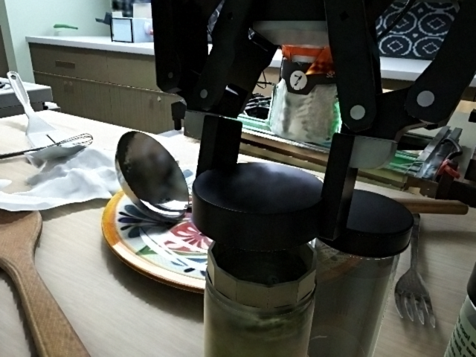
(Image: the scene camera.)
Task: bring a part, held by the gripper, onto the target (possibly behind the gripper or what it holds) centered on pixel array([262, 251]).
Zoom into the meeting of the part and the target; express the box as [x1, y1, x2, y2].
[130, 80, 370, 320]
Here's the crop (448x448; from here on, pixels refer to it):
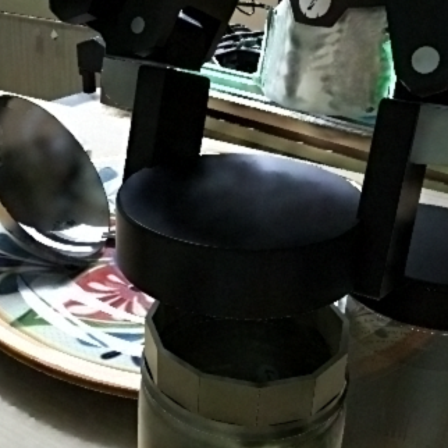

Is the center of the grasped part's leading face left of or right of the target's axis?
Left

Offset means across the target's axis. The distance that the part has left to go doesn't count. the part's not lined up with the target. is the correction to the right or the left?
to the right

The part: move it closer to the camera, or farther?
Farther

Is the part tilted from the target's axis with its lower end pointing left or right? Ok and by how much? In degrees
Right, 1 degree

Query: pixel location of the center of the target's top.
(248,319)

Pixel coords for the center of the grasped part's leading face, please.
(239,252)

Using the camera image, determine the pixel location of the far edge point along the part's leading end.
(244,203)

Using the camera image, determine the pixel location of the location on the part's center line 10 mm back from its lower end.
(241,207)

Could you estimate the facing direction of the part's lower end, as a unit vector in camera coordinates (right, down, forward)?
[-0.02, 0.93, 0.37]

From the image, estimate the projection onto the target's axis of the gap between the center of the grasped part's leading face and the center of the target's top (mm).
17.4 mm

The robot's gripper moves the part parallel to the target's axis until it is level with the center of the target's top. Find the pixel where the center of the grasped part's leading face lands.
(234,322)
